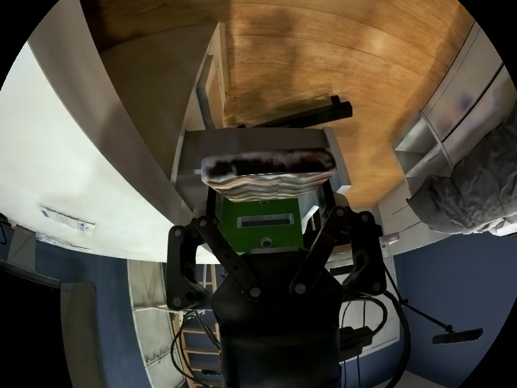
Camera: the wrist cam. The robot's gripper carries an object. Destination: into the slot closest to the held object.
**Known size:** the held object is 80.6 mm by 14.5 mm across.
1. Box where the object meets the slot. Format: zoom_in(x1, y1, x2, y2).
zoom_in(180, 60, 370, 250)
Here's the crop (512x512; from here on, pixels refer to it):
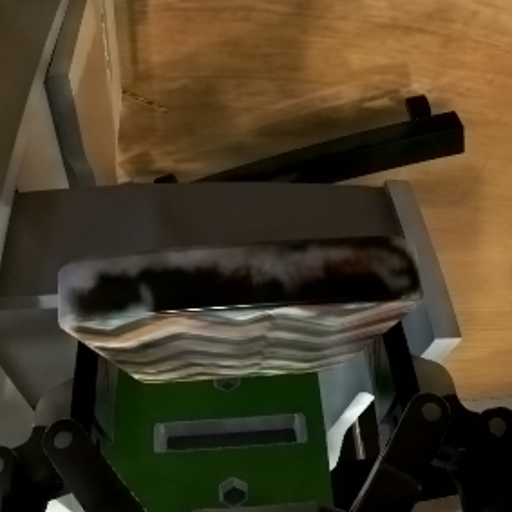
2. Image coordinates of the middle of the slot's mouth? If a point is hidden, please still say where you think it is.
(229, 433)
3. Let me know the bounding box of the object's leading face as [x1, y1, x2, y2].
[146, 335, 333, 383]
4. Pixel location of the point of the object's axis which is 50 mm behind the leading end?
(239, 332)
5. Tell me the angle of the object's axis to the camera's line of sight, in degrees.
10 degrees
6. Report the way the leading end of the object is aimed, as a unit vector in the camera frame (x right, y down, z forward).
[0.05, 0.16, 0.99]
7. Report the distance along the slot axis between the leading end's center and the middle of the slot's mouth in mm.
Hard to tell from this far: roughly 80 to 111 mm. A closer look would help.
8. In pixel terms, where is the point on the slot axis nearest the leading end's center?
(218, 359)
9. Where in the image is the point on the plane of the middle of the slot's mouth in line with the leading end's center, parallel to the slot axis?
(244, 433)
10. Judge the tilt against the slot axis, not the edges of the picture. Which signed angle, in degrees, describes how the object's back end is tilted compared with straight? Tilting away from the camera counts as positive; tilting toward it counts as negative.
-16°
